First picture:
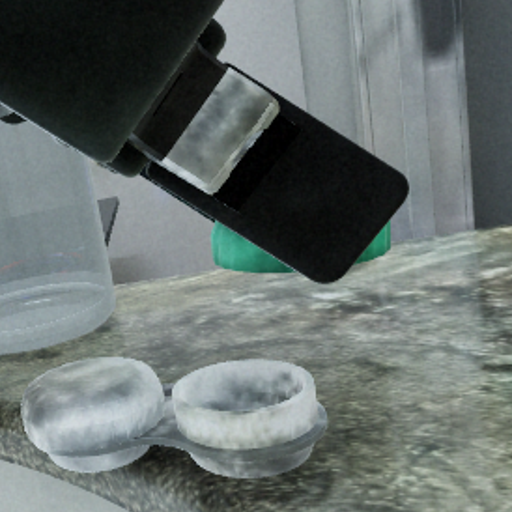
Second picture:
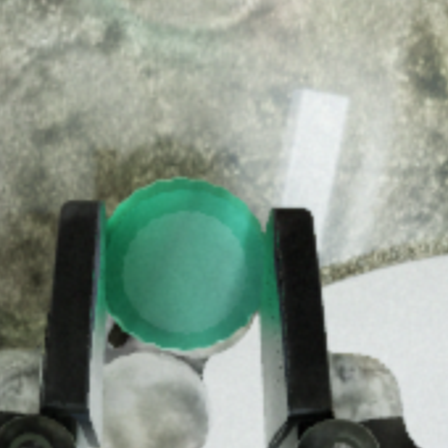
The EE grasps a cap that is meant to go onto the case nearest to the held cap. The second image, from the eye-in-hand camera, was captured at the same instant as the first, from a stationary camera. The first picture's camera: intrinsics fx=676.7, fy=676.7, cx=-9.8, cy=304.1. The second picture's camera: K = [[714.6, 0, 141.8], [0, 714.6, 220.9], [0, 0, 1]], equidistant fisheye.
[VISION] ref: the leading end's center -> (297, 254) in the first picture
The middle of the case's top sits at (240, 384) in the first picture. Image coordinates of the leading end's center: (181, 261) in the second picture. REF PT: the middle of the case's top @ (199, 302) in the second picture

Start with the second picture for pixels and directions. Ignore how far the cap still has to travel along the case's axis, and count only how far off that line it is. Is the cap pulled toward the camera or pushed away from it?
pulled
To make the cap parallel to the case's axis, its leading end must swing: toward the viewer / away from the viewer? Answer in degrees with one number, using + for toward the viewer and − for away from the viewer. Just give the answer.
3.5
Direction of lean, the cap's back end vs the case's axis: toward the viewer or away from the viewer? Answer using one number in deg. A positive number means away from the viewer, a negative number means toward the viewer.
-3.5
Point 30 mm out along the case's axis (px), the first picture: (218, 239)
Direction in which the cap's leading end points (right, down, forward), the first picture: [0.16, 0.96, 0.23]
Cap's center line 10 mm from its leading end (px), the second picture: (185, 272)
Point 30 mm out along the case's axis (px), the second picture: (213, 352)
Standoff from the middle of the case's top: 2.3 cm
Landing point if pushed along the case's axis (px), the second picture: (175, 235)
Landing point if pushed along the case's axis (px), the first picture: (310, 361)
